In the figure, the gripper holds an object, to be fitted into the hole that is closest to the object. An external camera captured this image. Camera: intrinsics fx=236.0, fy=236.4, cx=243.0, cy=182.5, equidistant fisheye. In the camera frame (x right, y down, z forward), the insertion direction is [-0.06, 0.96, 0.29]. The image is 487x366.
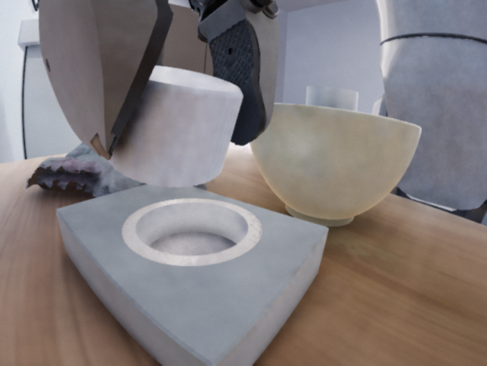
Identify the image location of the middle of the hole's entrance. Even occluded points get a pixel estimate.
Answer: (191, 223)
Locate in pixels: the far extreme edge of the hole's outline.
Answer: (188, 202)
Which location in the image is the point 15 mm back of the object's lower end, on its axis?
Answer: (173, 106)
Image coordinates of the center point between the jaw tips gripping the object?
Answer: (188, 157)
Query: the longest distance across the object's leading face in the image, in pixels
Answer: 117 px
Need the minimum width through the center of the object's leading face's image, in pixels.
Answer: 55 px
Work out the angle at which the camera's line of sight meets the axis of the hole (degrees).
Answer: 63.0 degrees
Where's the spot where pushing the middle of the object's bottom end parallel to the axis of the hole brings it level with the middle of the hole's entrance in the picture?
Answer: (168, 229)
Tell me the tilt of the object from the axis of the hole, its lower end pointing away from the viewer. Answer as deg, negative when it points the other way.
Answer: +15.9
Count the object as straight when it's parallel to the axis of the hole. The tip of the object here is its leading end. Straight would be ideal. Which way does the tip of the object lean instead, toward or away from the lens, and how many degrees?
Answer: Away from the lens, 15.9°
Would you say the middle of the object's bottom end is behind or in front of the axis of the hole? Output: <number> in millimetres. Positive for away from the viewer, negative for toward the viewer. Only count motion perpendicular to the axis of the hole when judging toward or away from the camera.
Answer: -4
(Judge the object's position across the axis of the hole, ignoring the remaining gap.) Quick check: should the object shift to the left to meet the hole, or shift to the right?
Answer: It should shift to the right.
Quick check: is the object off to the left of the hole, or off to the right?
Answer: It's off to the left.
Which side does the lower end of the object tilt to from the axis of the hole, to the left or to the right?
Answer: Left
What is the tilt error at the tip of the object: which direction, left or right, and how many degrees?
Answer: Left, 8.8°
